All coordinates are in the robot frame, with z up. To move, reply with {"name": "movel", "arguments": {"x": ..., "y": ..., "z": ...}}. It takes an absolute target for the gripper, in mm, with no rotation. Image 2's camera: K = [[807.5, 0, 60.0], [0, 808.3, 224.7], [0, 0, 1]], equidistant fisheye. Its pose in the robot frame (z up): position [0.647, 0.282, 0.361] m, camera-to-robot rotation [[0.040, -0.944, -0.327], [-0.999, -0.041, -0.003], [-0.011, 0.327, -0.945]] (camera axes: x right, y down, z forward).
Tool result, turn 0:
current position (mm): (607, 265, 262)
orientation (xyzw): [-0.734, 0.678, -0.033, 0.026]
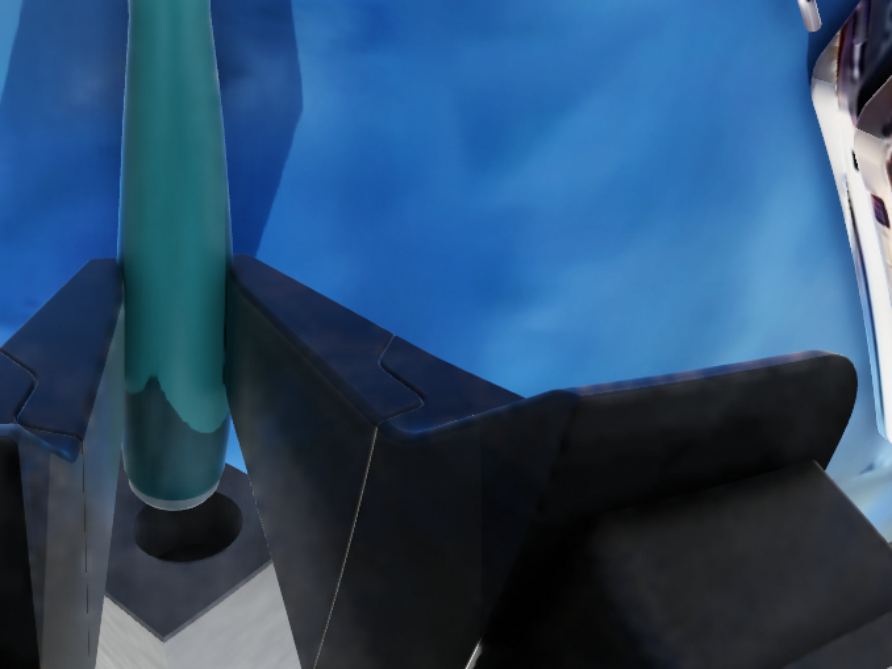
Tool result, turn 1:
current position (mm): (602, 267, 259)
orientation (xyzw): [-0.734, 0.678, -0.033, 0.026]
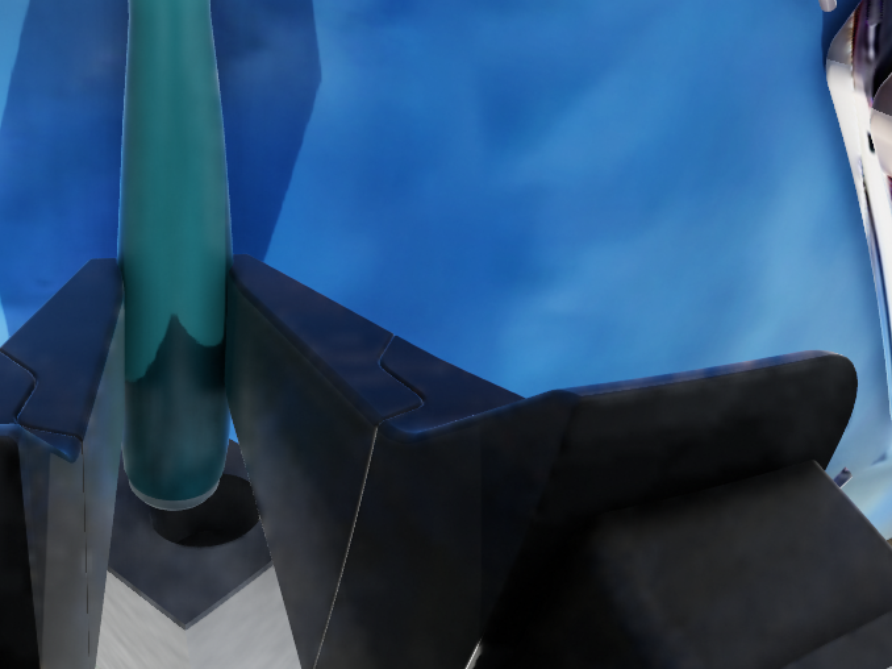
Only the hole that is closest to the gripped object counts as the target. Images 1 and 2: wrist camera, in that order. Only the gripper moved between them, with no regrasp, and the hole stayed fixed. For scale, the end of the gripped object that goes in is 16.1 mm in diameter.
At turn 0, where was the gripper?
(607, 265, 262)

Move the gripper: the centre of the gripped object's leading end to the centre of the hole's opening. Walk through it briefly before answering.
Now at (602, 267, 259)
Move by (-2, -5, 2)
x: 602 - 2 = 600
y: 267 - 5 = 262
z: 259 + 2 = 261
Answer: {"name": "movel", "arguments": {"x": 600, "y": 262, "z": 261}}

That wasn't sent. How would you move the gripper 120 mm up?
{"name": "movel", "arguments": {"x": 602, "y": 267, "z": 379}}
